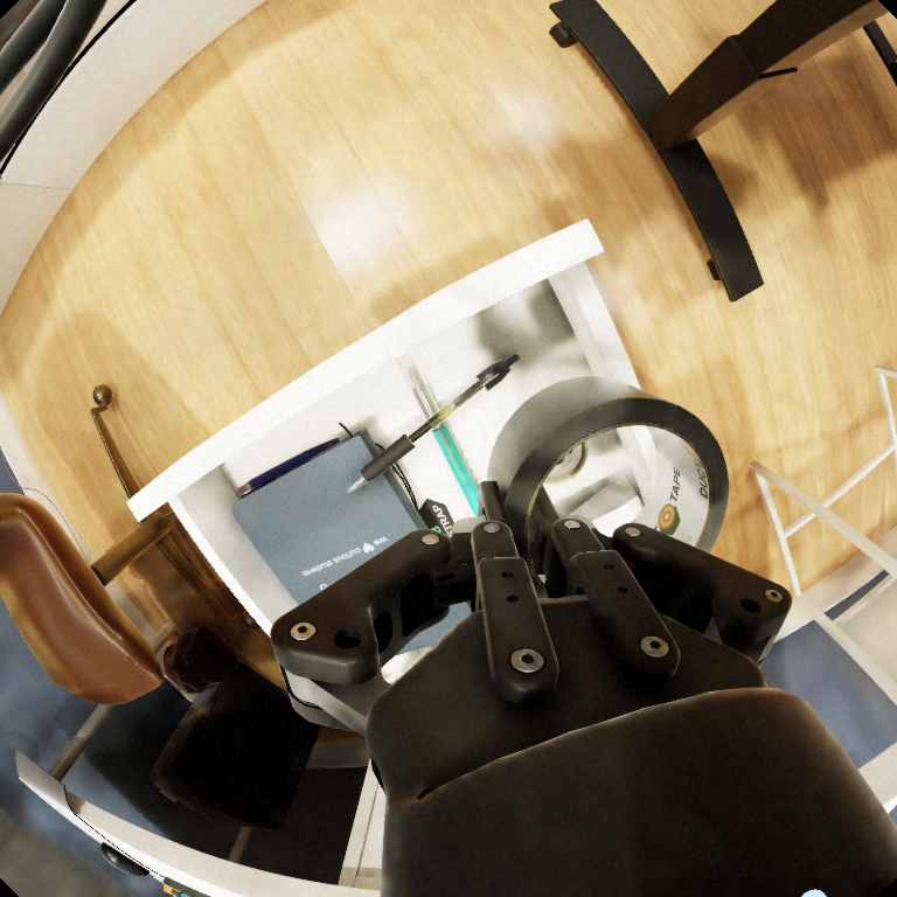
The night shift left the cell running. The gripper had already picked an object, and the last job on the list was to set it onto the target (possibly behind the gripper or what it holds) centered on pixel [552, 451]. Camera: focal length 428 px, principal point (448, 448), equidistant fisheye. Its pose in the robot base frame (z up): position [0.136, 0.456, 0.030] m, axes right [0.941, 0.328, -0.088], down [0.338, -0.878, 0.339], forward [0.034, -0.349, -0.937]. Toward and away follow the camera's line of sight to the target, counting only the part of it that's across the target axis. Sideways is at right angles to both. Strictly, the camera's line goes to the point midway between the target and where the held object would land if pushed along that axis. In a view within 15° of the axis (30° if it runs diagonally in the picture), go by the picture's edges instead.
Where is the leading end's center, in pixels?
(586, 476)

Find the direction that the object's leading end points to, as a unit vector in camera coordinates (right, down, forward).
[-0.02, -0.31, 0.95]

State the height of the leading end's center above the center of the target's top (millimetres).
71.5 mm

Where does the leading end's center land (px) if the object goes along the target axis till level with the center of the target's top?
(562, 431)

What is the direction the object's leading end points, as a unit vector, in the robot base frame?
[-0.09, -0.06, -0.99]

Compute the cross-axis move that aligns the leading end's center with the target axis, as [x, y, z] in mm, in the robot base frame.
[-0.9, -15.3, 0.0]

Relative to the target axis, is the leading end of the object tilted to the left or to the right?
left

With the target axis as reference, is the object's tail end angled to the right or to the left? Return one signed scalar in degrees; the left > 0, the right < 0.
-6

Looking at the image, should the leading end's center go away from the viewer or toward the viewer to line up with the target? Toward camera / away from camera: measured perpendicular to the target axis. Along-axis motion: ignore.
away

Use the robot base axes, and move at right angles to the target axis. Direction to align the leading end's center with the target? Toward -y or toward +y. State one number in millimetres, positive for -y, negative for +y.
+15.3
